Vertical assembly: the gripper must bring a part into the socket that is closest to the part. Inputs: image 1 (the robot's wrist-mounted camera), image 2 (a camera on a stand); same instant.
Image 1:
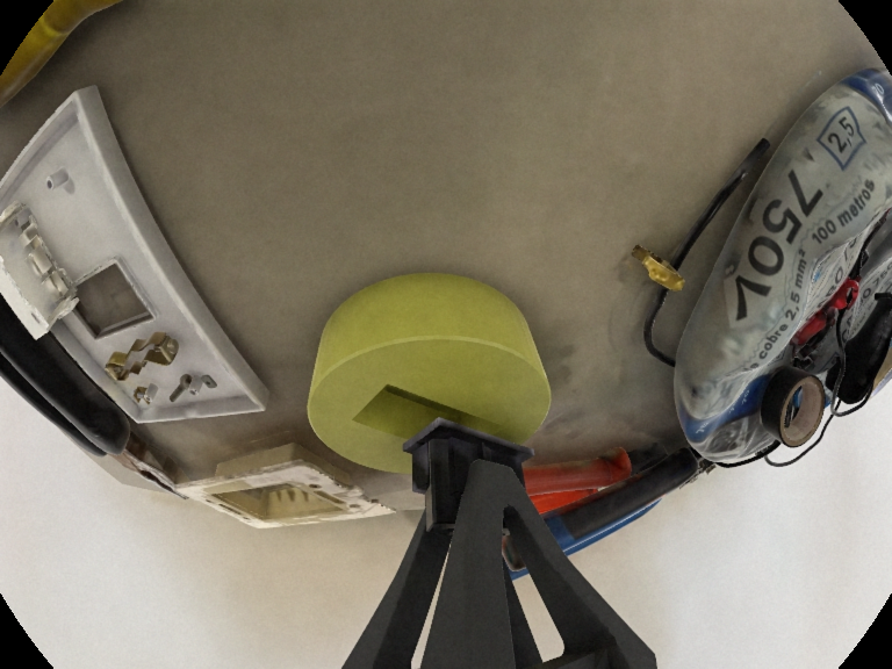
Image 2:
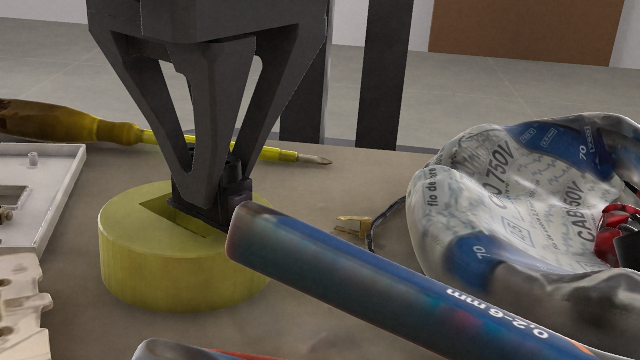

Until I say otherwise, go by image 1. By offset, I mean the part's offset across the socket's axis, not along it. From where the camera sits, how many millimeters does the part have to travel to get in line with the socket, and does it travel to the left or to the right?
11.6 mm, to the left
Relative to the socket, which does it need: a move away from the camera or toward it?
toward
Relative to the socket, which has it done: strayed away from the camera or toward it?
away
